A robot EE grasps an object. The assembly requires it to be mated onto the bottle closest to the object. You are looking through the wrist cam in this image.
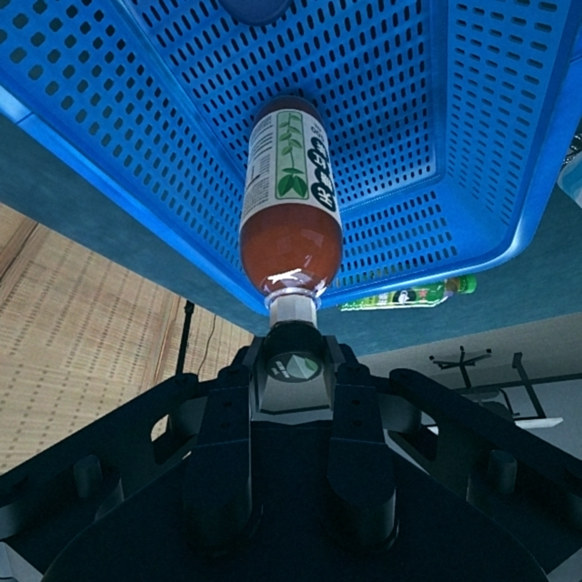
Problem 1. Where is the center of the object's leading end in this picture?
(294, 340)
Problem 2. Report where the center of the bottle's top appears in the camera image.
(293, 329)
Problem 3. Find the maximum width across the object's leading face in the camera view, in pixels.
57 px
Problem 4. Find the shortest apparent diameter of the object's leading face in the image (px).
35 px
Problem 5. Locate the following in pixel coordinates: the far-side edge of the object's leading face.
(294, 357)
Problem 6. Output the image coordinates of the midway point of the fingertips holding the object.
(294, 357)
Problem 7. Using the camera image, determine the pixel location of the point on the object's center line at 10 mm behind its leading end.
(294, 356)
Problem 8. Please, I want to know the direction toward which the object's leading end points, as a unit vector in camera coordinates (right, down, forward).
[-0.01, -0.68, 0.74]
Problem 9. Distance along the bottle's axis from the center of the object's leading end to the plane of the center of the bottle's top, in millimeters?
5.3 mm
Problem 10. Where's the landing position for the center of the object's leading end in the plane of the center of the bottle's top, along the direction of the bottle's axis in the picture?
(293, 331)
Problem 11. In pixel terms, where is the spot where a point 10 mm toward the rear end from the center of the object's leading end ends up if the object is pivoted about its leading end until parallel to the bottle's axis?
(294, 359)
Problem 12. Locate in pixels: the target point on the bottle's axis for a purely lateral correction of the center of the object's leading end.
(293, 338)
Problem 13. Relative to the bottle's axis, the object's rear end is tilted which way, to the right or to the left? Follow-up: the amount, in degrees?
0 deg
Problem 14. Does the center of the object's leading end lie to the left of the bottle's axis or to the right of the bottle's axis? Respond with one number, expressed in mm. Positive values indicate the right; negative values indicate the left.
+0.1
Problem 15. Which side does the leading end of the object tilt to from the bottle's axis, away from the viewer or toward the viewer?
Away
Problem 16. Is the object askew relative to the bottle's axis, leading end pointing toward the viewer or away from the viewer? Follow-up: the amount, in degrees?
Away, 16 deg
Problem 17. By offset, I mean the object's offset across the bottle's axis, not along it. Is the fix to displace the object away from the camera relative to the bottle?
No
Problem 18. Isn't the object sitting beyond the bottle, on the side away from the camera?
Yes
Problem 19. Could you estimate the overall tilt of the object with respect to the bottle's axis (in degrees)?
16 deg
